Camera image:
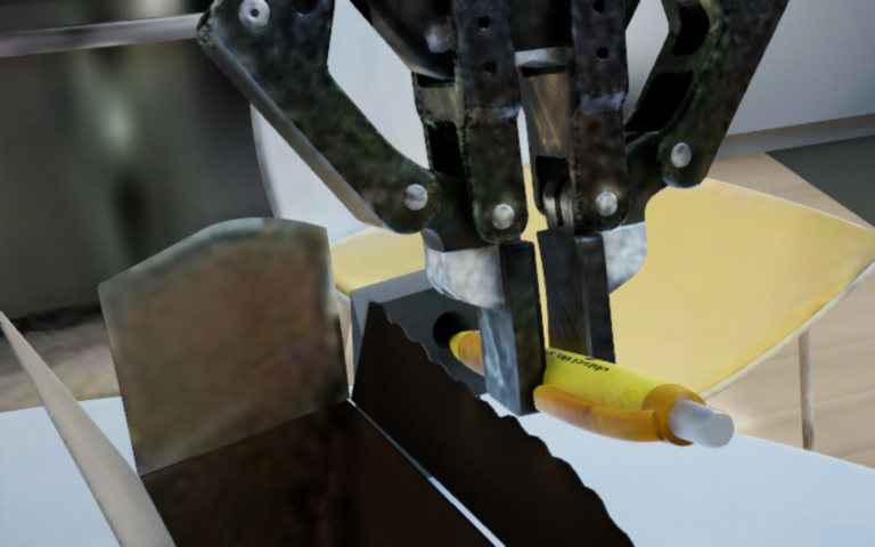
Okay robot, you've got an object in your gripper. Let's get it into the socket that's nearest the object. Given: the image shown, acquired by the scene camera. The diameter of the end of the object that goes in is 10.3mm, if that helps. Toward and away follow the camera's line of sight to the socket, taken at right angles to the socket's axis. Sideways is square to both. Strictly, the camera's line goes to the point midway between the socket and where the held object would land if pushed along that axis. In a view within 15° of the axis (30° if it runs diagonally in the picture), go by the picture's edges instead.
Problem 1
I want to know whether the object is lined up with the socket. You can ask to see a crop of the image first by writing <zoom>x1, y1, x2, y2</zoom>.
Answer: <zoom>400, 300, 520, 420</zoom>
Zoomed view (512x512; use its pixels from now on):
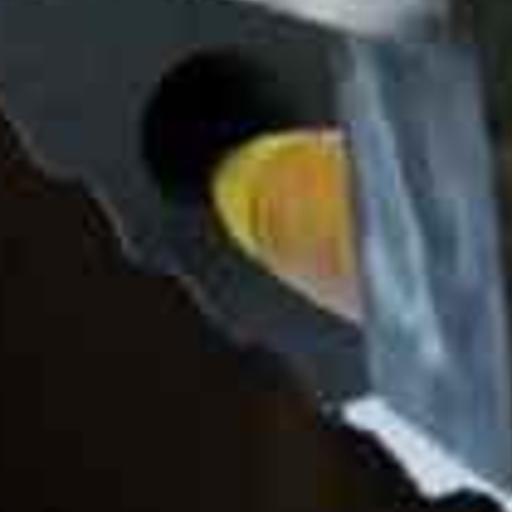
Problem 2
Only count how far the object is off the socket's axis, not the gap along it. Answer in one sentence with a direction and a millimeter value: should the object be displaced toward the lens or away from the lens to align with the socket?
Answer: It should be displaced 2.7 mm toward the lens.
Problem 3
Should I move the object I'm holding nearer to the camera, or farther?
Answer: I should move it nearer.
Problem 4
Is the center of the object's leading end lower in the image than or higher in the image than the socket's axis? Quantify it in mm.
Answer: 2.5 mm lower
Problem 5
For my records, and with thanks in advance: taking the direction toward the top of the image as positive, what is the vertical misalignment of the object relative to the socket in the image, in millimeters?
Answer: -2.5 mm
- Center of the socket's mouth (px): (224, 134)
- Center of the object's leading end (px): (249, 185)
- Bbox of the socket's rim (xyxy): [142, 48, 306, 219]
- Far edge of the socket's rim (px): (300, 165)
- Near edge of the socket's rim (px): (148, 102)
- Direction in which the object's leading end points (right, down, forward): [-0.30, -0.05, 0.95]
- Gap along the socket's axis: 0.6 mm
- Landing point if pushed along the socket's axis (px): (246, 184)
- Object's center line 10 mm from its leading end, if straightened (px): (296, 206)
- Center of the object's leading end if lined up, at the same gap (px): (227, 135)
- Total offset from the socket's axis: 3.7 mm
